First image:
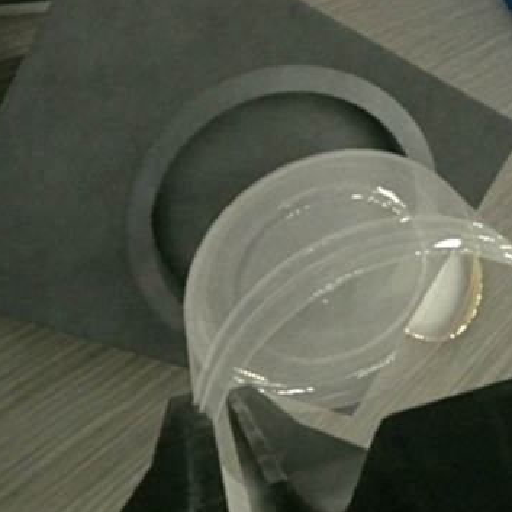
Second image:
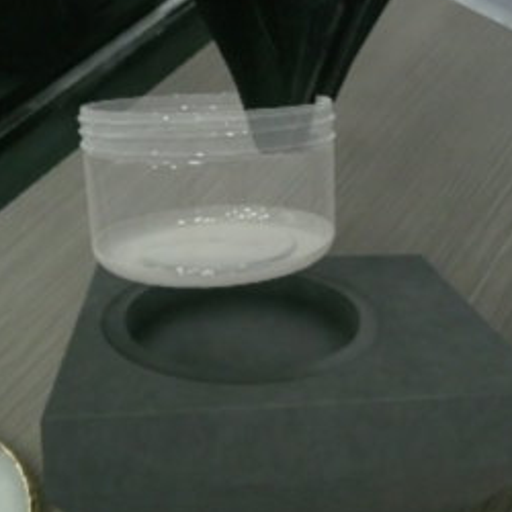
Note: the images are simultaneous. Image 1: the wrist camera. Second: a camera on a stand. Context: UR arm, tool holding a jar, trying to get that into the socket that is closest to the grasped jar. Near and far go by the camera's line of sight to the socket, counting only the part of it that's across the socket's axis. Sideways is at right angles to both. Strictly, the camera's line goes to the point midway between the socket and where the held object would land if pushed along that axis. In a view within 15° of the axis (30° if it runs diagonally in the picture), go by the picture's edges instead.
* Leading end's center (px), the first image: [332, 275]
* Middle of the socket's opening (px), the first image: [291, 222]
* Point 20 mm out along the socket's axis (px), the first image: [305, 253]
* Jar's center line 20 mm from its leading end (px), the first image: [355, 321]
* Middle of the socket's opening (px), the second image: [244, 311]
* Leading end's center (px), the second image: [217, 252]
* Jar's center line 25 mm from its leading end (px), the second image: [213, 181]
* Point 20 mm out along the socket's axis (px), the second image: [246, 259]
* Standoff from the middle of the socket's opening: 21.8 mm
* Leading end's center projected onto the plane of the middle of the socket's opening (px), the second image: [216, 309]
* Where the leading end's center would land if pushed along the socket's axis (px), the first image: [314, 239]
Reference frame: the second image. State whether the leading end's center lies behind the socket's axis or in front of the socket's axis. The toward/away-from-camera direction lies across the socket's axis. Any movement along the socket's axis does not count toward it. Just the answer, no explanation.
Behind
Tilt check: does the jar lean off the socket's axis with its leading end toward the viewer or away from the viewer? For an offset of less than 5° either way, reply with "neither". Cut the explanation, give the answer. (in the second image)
neither
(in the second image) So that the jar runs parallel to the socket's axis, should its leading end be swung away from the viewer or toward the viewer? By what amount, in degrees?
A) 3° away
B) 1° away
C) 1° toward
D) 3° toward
A
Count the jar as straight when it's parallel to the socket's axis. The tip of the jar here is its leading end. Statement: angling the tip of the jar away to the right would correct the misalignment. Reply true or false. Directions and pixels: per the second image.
false
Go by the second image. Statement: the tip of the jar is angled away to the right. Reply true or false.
true
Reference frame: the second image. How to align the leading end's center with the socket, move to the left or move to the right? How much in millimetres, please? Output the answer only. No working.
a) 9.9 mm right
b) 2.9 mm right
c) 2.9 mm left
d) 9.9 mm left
a
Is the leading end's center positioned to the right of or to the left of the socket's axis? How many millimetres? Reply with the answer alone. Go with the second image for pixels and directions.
9.9 mm left
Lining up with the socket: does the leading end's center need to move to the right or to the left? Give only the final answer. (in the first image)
Left
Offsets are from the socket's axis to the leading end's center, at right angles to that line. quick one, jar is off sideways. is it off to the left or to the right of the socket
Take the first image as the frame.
to the right
